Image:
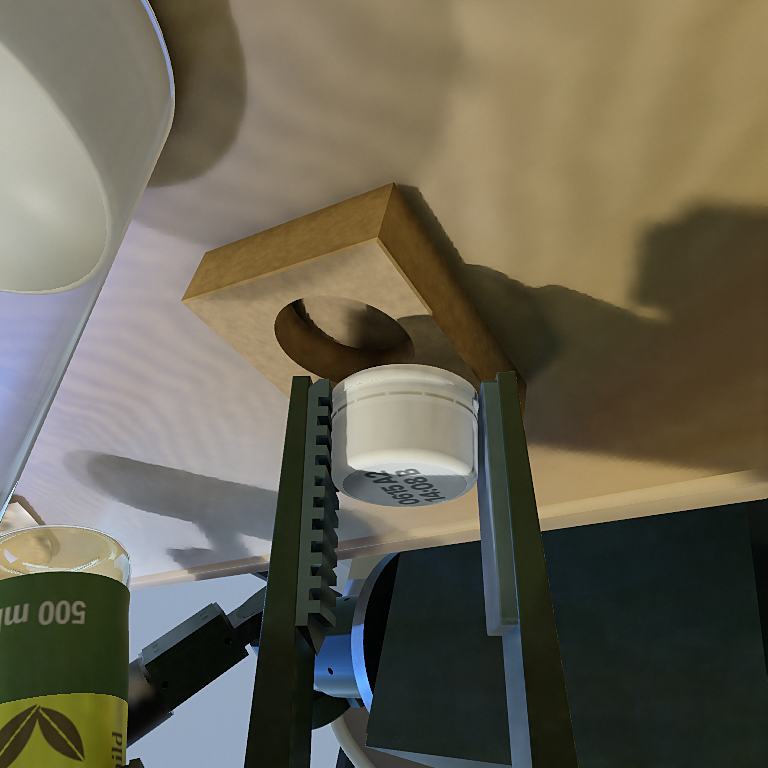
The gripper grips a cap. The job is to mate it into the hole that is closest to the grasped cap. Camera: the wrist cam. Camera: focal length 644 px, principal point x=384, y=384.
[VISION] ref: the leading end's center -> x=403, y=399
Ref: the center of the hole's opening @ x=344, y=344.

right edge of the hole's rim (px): x=414, y=362
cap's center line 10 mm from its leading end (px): x=403, y=442
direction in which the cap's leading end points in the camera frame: [0.01, -0.87, 0.49]
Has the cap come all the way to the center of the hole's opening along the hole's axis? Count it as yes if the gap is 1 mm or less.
no
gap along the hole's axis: 12 mm
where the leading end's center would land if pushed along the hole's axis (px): x=413, y=355
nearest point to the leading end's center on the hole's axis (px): x=331, y=387
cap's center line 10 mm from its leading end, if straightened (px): x=394, y=439
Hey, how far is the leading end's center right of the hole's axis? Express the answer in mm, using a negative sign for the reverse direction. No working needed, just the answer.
16
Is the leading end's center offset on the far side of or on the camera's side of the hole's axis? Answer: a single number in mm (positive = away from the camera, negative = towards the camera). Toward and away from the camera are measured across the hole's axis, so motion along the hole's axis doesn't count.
-3
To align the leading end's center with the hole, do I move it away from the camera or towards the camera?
away
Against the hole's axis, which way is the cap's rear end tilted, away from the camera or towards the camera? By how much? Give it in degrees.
3° away
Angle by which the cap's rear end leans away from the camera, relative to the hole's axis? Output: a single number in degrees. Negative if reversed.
3
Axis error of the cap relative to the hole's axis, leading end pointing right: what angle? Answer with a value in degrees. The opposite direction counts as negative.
-11
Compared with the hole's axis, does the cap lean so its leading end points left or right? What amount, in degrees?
11° left
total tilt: 12°
